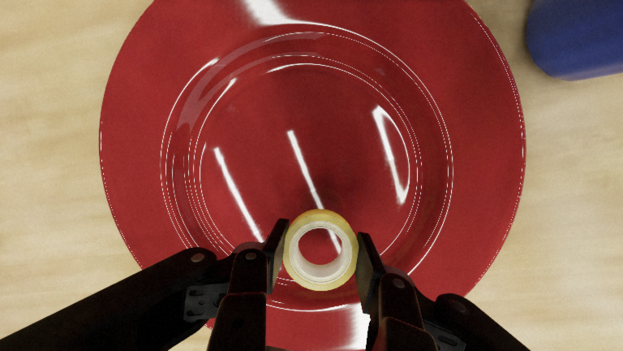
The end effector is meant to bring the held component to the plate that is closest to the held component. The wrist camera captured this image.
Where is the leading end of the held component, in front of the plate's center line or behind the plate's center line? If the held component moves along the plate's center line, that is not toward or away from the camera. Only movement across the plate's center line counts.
Behind
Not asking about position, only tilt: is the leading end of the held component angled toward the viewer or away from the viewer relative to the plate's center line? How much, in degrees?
Away, 11°
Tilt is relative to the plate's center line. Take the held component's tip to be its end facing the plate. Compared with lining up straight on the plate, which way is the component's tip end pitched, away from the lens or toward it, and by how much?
Away from the lens, 11°
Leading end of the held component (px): [319, 243]
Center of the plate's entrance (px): [299, 192]
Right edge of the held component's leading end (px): [354, 249]
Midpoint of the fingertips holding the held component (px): [321, 238]
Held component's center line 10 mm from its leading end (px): [320, 249]
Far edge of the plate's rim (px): [279, 315]
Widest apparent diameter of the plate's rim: 313 px
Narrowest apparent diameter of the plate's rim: 301 px
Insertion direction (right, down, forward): [0.07, -0.21, 0.98]
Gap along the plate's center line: 0.006 m
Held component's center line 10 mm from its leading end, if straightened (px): [319, 252]
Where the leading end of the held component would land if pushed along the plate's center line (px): [320, 237]
